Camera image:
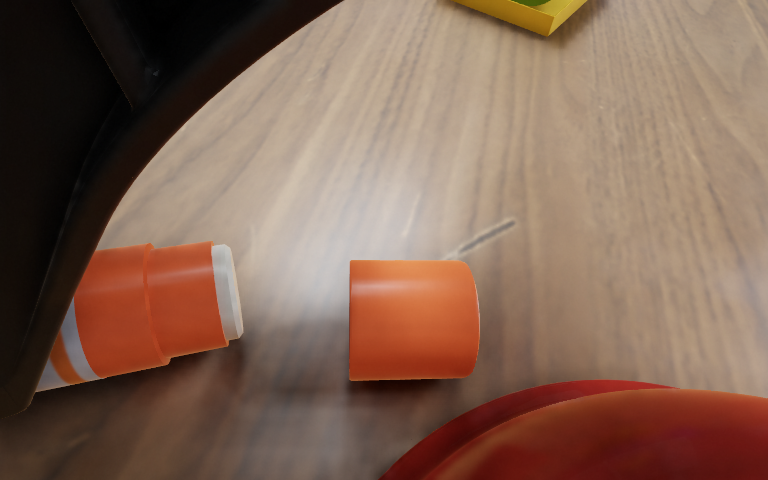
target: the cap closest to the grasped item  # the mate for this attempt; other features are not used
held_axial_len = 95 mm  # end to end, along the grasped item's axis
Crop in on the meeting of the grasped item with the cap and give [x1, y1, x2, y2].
[60, 110, 430, 480]
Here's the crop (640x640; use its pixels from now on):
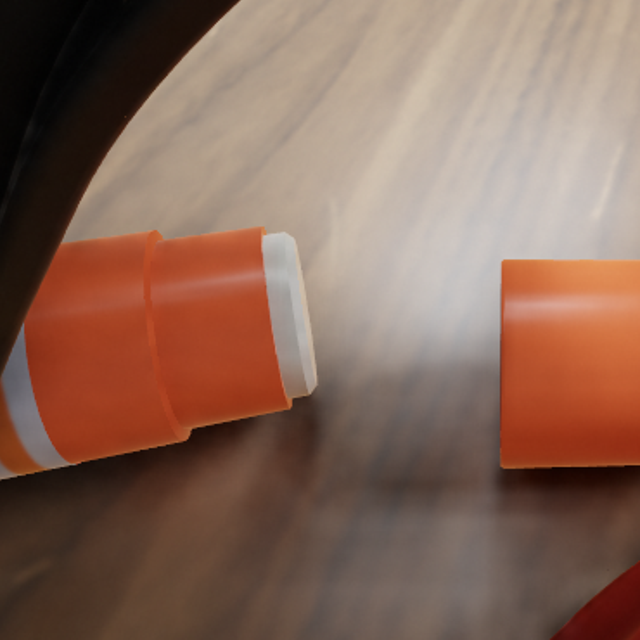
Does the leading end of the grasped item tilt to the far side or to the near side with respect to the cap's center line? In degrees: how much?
Far side, 10.3 degrees
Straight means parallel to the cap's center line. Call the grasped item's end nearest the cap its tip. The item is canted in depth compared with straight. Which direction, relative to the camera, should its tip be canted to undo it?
Toward the camera
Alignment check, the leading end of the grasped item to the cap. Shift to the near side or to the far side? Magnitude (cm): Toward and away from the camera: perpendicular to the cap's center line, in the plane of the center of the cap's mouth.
Can't tell exactly from this view: probably between 2.50 cm to the near side and 0.40 cm to the far side. I'd look again from closer, or from another side.
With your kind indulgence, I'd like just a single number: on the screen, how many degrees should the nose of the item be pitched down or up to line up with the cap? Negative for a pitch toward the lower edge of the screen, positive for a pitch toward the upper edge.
-10.1°
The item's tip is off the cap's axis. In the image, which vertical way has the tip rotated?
Up
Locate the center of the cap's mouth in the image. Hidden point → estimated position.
(500, 361)
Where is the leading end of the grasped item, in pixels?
(305, 311)
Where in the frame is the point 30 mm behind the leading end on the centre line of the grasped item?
(42, 356)
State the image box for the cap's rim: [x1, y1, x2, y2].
[500, 268, 501, 458]
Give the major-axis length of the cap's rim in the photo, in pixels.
189 px
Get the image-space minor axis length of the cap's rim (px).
1 px
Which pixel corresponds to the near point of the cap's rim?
(501, 365)
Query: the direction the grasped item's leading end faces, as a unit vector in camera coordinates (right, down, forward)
[0.95, -0.15, 0.27]
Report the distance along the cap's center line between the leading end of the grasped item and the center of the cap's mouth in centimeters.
2.48 cm
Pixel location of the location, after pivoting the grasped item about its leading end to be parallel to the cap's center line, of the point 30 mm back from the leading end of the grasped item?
(60, 313)
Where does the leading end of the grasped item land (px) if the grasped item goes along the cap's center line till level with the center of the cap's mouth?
(500, 310)
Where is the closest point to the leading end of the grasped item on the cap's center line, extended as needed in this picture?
(301, 363)
